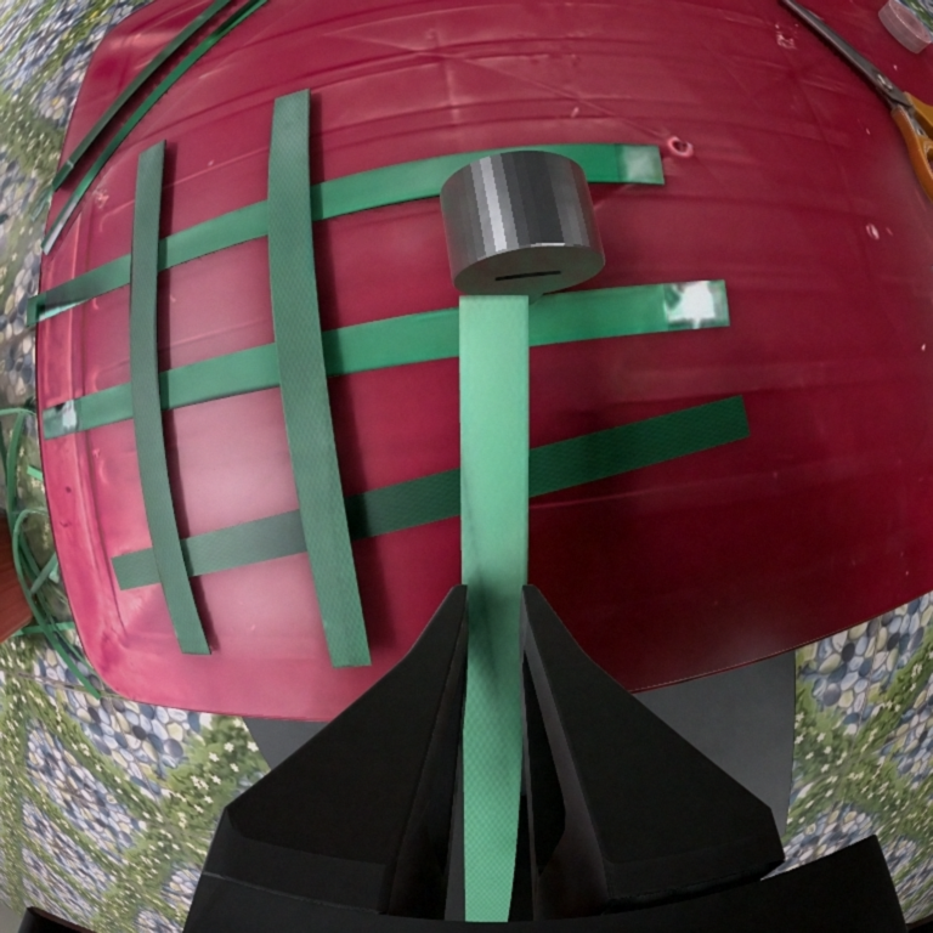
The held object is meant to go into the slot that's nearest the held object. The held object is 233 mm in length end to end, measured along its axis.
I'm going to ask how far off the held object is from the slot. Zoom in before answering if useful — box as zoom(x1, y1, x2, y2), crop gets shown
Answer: zoom(280, 150, 670, 540)
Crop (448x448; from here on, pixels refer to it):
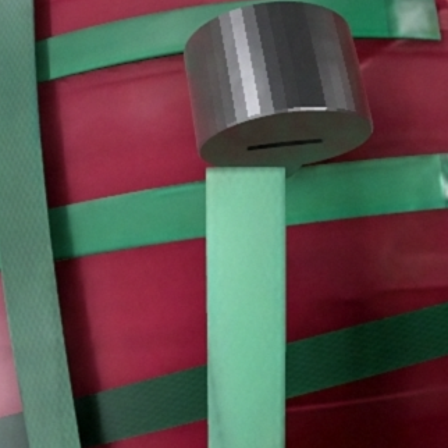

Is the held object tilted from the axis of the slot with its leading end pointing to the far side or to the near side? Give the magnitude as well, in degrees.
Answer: 1° to the far side
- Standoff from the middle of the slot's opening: 8.9 mm
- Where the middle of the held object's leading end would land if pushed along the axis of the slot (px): (238, 127)

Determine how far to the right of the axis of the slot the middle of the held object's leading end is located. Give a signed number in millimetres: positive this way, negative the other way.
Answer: -9.6

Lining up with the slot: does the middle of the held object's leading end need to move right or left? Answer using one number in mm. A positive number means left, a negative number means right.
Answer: -9.6
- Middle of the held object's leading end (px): (245, 167)

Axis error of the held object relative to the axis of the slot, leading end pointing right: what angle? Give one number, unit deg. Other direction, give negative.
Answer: +7

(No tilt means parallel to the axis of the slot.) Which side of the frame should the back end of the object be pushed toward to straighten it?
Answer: Right
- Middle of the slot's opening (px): (286, 143)

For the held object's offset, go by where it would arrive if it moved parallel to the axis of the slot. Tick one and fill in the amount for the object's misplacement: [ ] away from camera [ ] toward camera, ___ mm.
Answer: Toward camera, 15.5 mm

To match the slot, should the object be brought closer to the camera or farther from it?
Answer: Farther
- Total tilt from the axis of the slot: 7°
